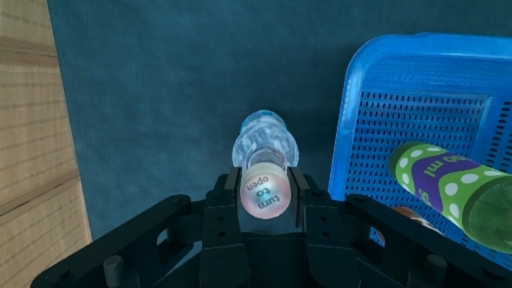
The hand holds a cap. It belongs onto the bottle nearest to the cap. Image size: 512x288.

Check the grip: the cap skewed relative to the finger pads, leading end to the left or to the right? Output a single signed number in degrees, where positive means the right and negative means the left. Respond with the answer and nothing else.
0

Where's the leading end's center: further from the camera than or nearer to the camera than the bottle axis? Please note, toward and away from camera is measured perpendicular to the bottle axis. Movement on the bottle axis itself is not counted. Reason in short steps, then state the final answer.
Leading end at (264, 185), bottle at (266, 173)
Gap along the axis ≈ 25.2 mm
Pushed straight on, it lands at (264, 171)
Its miss has a component of 2.5 px nearer to the camera
Scale that way ≈ 1.27 px/mm
Offset = 2.5 / 1.27 = 2.0 mm
=> Nearer

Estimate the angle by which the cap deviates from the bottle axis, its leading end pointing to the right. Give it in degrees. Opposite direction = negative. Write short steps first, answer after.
Leading end at (264, 185)
10 mm back along its center line: (265, 191)
If it were straight, that would be at (265, 191)
The difference has a component of 0.3 px to the right
At about 1.67 px/mm, that's 0.3 / 1.67 = 0.2 mm
Its tail end leans asin(0.2 / 10) = 1° that way, so its leading end points to the left
=> -1

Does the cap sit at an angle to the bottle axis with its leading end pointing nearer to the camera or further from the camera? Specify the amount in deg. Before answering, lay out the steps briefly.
If it were straight, the cap would be seen about 24° from end-on
It's seen about 23° from end-on
Its tail end leans 24 - 23 = 1° nearer to the camera, so its leading end points further from the camera
=> Further, 1 degree

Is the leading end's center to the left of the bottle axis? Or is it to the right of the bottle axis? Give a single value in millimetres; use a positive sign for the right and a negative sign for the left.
-1.9

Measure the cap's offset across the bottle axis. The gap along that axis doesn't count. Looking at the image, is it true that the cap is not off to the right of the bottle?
Yes
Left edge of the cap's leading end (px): (240, 186)
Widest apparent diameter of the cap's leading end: 49 px
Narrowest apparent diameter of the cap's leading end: 45 px
